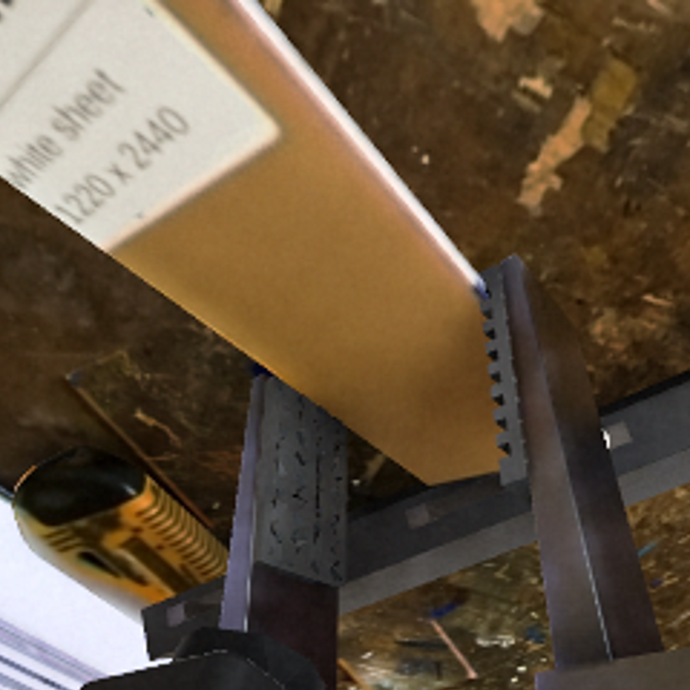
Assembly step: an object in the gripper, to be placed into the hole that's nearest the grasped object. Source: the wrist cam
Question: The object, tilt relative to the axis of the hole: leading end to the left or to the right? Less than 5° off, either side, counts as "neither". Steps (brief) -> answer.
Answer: Leading end at (514, 463)
50 mm back along its center line: (387, 348)
If it were straight, that would be at (441, 410)
The difference has a component of 62.1 px to the left
At about 5.29 px/mm, that's 62.1 / 5.29 = 11.7 mm
Its rear end leans asin(11.7 / 50) = 14° that way, so its leading end points to the right
=> right
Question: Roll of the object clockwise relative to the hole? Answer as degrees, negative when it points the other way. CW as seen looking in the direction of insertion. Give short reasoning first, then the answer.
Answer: Across its leading end, its midline runs from (431, 481) to (610, 443)
Matched to the hole, that would run from (431, 503) to (605, 419)
So it's rolled about 15° clockwise
=> 15
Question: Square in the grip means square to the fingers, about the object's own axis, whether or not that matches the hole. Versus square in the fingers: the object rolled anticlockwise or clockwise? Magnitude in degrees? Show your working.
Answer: Across its leading end, its midline runs from (431, 481) to (610, 443)
Square in the fingers, that would run from (430, 490) to (608, 433)
So it's rolled about 6° clockwise
=> 6° clockwise
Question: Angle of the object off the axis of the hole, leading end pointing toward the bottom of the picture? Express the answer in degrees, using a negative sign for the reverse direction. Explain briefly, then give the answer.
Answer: Leading end at (514, 463)
50 mm back along its center line: (387, 348)
If it were straight, that would be at (441, 410)
The difference has a component of 75.3 px toward the top of the picture
At about 5.4 px/mm, that's 75.3 / 5.4 = 13.9 mm
Its rear end leans asin(13.9 / 50) = 16° that way, so its leading end points toward the bottom of the picture
=> 16
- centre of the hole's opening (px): (513, 477)
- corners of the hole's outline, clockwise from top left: (425, 504), (601, 432), (607, 448), (430, 519)
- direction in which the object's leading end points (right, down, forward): [0.54, 0.48, 0.69]
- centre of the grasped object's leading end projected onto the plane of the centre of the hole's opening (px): (525, 472)
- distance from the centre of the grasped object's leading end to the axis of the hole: 3.4 mm
